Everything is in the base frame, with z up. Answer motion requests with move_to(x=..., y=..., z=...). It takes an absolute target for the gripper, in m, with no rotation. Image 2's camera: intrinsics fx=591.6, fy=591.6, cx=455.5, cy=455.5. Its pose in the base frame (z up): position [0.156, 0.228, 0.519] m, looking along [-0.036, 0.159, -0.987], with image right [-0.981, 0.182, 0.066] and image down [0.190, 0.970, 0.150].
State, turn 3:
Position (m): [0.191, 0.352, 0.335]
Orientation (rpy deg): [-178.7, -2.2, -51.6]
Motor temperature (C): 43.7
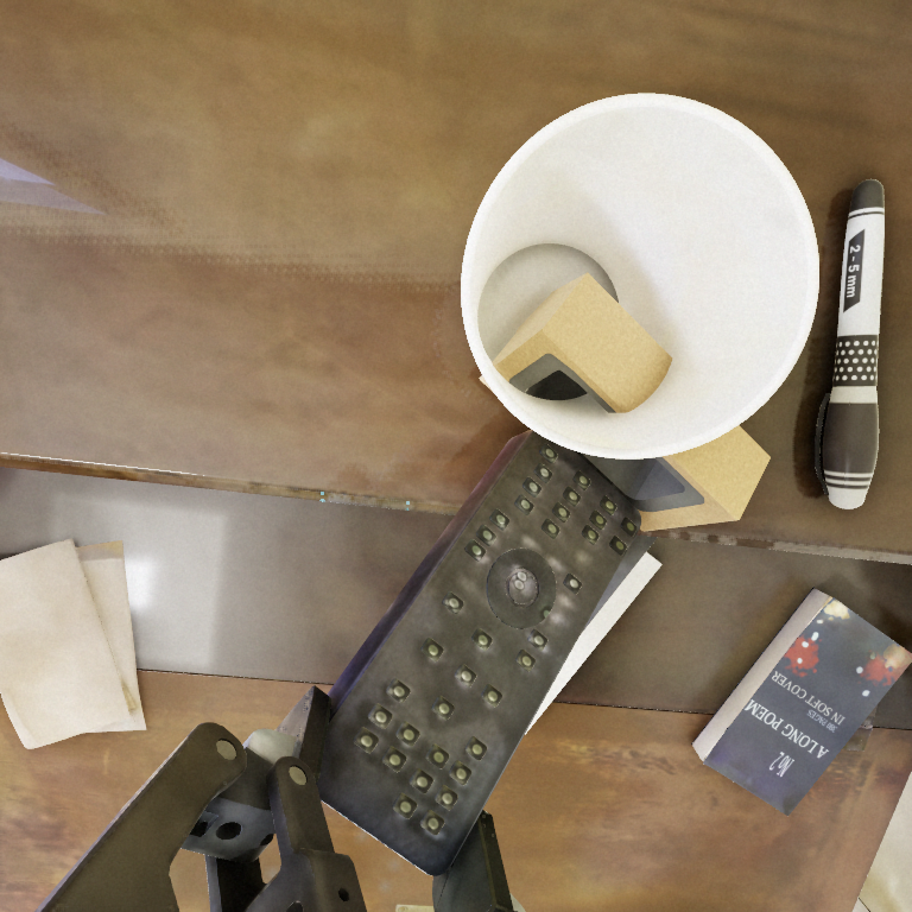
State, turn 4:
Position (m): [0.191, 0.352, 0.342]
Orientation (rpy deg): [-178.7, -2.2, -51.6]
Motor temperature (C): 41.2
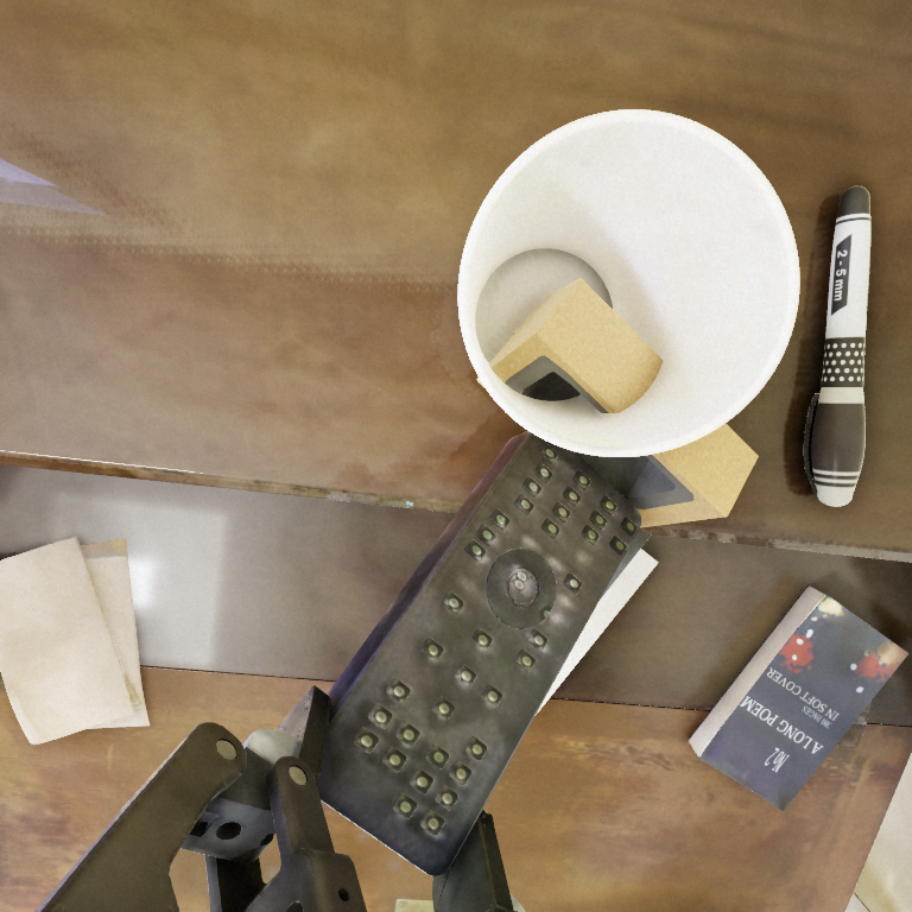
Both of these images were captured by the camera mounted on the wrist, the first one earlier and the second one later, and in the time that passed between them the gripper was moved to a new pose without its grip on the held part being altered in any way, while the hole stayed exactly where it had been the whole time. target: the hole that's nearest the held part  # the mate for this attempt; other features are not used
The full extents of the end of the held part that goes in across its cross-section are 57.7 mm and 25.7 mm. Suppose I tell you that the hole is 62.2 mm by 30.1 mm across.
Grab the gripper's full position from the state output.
[0.191, 0.352, 0.342]
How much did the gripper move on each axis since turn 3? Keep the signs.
[0.000, 0.000, 0.007]
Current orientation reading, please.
[-178.7, -2.2, -51.6]
